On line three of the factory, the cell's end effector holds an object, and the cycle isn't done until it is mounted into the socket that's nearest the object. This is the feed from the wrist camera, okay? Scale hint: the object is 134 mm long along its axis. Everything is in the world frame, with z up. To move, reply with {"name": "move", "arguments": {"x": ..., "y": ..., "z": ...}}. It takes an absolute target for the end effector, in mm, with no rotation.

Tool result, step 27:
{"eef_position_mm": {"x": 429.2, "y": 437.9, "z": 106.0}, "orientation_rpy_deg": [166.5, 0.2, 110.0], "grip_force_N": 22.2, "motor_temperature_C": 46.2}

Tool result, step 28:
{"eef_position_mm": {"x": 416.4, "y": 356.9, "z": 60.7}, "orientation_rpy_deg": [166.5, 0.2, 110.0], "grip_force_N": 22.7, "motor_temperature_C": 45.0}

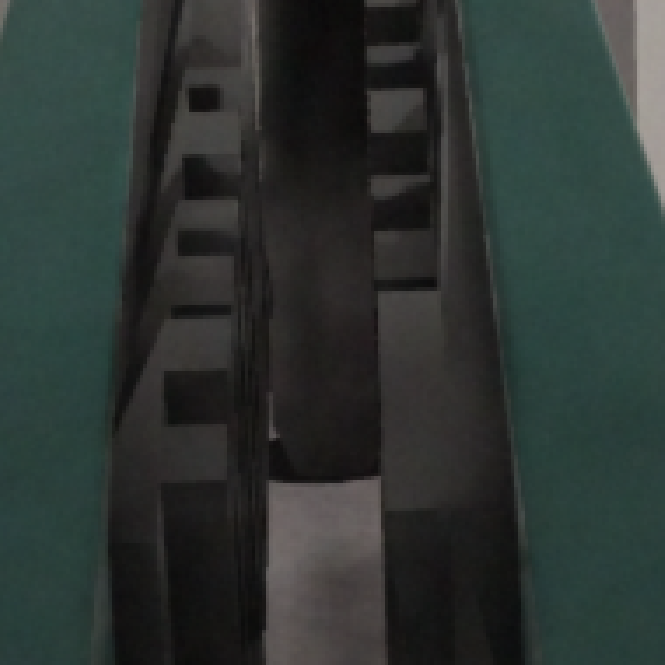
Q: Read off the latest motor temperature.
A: 45.0 C
